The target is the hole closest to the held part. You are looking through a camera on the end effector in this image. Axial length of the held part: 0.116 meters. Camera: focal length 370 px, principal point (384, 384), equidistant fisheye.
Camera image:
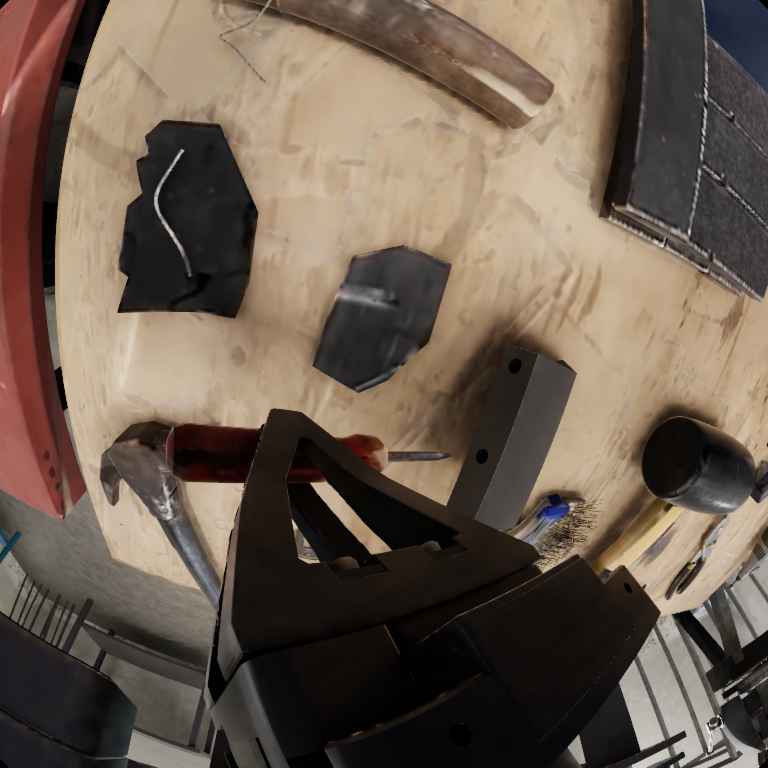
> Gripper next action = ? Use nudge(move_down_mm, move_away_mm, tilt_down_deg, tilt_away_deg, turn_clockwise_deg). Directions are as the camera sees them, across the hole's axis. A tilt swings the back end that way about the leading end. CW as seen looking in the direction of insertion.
nudge(-0.8, -7.3, -5, 2, 0)
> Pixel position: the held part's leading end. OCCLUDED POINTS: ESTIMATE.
(450, 455)
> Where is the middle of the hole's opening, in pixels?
(481, 456)
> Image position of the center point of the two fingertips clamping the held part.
(277, 443)
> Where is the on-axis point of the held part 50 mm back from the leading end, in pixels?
(357, 456)
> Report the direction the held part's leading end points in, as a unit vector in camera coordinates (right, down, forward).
[0.79, 0.11, 0.60]
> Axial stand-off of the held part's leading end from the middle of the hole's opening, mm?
13.8 mm
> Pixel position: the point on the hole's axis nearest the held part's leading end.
(462, 454)
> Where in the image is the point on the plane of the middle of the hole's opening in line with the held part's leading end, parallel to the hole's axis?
(469, 457)
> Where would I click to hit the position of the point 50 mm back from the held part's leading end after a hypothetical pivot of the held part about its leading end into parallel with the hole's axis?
(355, 445)
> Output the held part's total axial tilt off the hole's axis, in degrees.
5°
